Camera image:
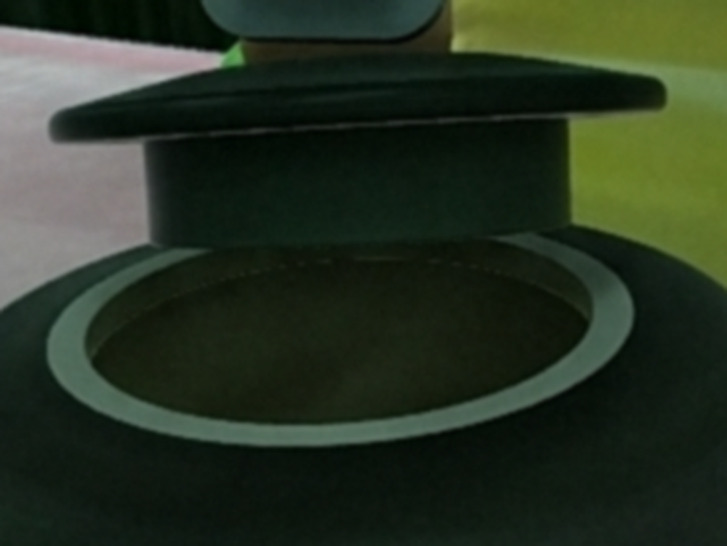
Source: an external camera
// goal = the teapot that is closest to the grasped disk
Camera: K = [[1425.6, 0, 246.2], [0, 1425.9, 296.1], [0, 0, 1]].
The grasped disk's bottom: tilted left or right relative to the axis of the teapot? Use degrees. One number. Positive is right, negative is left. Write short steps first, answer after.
Bottom at [357, 232]
10 mm back along its center line: [353, 132]
If it were straight, that would be at [350, 136]
The difference has a component of 2.7 px right
At about 10.16 px/mm, that's 2.7 / 10.16 = 0.3 mm
Its tail end leans asin(0.3 / 10) = 2° that way, so its bottom points left
=> -2
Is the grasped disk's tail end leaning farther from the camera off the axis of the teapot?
Yes
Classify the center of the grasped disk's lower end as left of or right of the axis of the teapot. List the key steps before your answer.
Bottom at [357, 232], teapot at [334, 309]
Gap along the axis ≈ 7.0 mm
Pushed straight in, it lands at [362, 297]
Its miss has a component of 28.4 px right
Scale that way ≈ 9.89 px/mm
Offset = 28.4 / 9.89 = 2.9 mm
=> Right
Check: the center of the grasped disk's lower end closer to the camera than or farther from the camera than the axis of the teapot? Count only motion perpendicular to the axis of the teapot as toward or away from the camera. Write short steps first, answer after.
Bottom at [357, 232], teapot at [334, 309]
Gap along the axis ≈ 7.0 mm
Pushed straight in, it lands at [362, 297]
Its miss has a component of 9.8 px farther from the camera
Scale that way ≈ 3.66 px/mm
Offset = 9.8 / 3.66 = 2.7 mm
=> Farther
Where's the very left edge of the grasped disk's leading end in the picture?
[150, 243]
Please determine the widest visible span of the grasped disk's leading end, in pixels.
423 px
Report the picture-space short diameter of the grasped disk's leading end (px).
25 px
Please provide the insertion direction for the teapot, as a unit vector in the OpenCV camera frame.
[0.09, 0.93, 0.36]
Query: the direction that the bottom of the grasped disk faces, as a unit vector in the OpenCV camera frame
[0.05, 0.99, 0.10]
